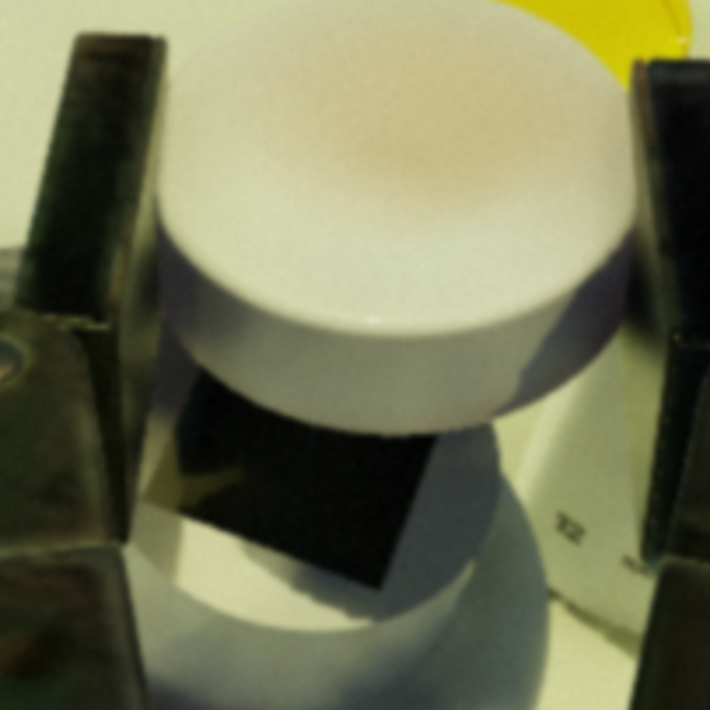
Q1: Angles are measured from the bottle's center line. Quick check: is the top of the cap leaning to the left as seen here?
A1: Yes.
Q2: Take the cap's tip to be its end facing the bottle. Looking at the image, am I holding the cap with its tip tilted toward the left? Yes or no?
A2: No
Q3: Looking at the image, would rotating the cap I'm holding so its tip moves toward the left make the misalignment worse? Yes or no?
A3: No
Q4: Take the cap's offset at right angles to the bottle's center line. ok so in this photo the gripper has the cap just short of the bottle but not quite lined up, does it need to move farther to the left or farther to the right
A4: farther to the left
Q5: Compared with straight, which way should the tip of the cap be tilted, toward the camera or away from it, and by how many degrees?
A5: Away from the camera, 4°
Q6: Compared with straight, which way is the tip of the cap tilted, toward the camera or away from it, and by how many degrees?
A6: Toward the camera, 4°
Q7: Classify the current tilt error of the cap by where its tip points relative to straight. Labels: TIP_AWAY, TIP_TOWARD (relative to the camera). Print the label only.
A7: TIP_TOWARD
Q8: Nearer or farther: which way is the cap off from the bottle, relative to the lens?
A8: Farther
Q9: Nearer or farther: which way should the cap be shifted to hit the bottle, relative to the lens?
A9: Nearer
